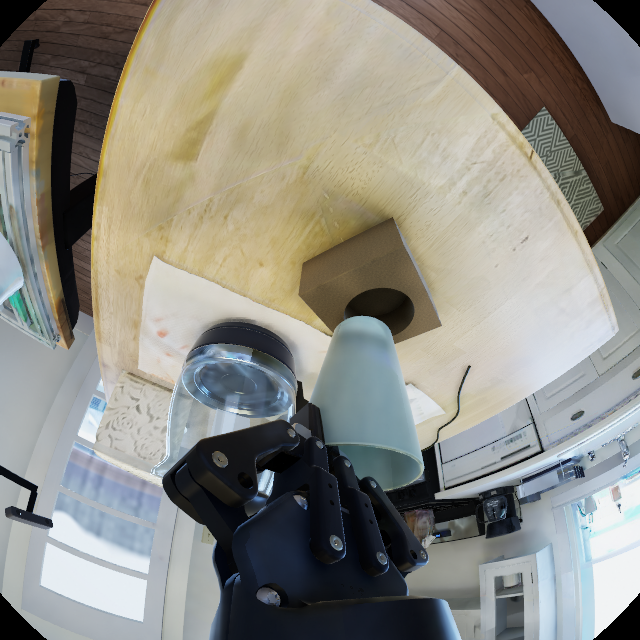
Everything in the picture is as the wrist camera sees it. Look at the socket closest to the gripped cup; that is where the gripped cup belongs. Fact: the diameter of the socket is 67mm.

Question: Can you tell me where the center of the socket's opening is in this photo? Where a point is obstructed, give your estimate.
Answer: (379, 315)
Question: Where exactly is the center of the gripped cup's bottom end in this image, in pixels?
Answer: (362, 338)
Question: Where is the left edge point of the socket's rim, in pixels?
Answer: (344, 320)
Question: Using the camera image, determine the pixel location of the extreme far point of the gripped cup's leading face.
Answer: (365, 359)
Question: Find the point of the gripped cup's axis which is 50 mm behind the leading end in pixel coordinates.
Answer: (360, 381)
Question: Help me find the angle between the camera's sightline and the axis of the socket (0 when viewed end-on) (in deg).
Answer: 46 degrees
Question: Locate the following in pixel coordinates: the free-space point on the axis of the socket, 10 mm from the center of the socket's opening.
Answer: (380, 323)
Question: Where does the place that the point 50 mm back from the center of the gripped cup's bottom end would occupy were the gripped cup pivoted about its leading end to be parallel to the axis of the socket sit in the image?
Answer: (365, 385)
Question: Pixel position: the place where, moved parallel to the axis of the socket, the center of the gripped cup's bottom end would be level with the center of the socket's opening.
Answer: (361, 324)
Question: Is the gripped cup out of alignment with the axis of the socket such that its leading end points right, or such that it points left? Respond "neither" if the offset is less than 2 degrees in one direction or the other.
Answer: right
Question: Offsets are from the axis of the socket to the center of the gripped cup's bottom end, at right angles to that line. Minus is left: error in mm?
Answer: -18 mm
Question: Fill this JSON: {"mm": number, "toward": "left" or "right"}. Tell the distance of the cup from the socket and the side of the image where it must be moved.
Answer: {"mm": 18, "toward": "right"}
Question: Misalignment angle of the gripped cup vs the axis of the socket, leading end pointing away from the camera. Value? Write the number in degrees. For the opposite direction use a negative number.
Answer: 7
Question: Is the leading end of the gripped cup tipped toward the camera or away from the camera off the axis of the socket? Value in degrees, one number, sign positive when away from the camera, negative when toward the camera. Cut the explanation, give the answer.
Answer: 7
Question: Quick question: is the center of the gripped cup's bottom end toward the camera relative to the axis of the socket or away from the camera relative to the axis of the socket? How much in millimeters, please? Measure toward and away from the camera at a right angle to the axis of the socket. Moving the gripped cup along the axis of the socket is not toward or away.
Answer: away, 8 mm
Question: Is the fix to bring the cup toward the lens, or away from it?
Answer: Toward the lens, 8 mm.
